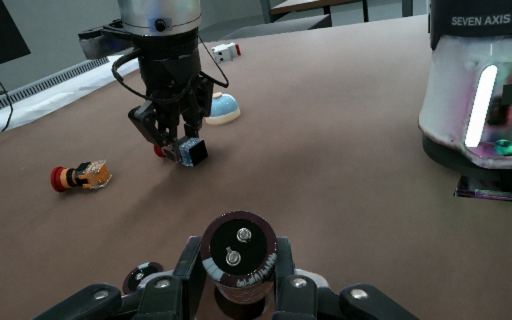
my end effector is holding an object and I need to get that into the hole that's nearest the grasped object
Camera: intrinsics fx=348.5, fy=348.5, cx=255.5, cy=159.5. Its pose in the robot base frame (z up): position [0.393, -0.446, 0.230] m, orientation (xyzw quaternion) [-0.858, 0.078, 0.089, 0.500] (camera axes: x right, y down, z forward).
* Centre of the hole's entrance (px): (243, 288)
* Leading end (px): (245, 272)
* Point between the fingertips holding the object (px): (243, 258)
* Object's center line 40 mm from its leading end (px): (239, 249)
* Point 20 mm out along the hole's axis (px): (247, 280)
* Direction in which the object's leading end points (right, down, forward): [0.03, 0.50, 0.86]
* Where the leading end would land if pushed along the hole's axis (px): (241, 280)
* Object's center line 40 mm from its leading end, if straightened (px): (254, 247)
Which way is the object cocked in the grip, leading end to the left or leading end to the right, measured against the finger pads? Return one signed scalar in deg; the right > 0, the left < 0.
0
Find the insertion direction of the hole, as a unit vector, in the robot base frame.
[-0.30, 0.49, -0.82]
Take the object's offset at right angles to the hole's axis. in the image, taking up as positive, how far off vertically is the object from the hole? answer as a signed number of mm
+4.2 mm
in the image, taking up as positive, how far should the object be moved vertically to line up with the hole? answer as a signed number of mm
-4.2 mm
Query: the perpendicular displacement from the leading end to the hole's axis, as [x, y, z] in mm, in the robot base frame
[0.4, -3.7, -2.3]
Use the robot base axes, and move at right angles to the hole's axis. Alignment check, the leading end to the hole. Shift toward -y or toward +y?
-y
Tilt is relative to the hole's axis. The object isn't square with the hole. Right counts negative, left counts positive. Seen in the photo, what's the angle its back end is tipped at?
8°
